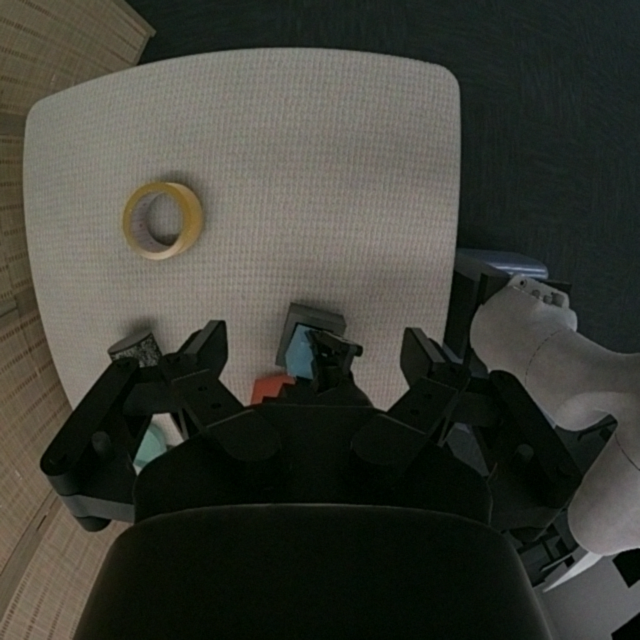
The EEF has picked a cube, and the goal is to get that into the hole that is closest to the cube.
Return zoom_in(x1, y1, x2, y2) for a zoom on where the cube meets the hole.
zoom_in(250, 280, 360, 390)
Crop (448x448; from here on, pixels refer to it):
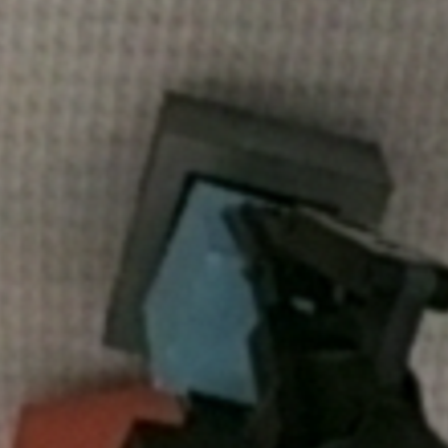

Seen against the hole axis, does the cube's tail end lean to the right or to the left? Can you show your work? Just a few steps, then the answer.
Leading end at (239,265)
30 mm back along its center line: (249,310)
If it were straight, that would be at (240,306)
The difference has a component of 8.4 px to the right
At about 3.15 px/mm, that's 8.4 / 3.15 = 2.7 mm
Its tail end leans asin(2.7 / 30) = 5° that way, so its leading end points to the left
Answer: right

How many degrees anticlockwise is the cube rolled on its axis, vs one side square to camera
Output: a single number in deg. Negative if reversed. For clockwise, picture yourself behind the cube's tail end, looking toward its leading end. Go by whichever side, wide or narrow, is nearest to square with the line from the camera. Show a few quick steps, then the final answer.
Across its leading end, its midline runs from (169,244) to (306,285)
Square to the camera, that would run from (166,281) to (311,248)
So it's rolled about 33° clockwise
Answer: -33

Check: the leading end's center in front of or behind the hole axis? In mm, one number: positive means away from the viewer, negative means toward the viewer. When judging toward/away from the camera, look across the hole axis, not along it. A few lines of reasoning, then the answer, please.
Leading end at (239,265), hole at (242,259)
Gap along the axis ≈ 4.8 mm
Pushed straight in, it lands at (238,258)
Its miss has a component of 0.5 px toward the viewer
Scale that way ≈ 2.63 px/mm
Offset = 0.5 / 2.63 = 0.2 mm
Answer: -0.2

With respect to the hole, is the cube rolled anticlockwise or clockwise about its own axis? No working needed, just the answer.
clockwise
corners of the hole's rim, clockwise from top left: (186,169), (341,208), (296,342), (147,307)
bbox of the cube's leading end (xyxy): [143, 179, 335, 343]
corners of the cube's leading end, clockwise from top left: (195,179), (335,223), (279,343), (143,305)
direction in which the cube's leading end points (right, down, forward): [-0.14, -0.41, 0.90]
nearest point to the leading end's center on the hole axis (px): (243,265)
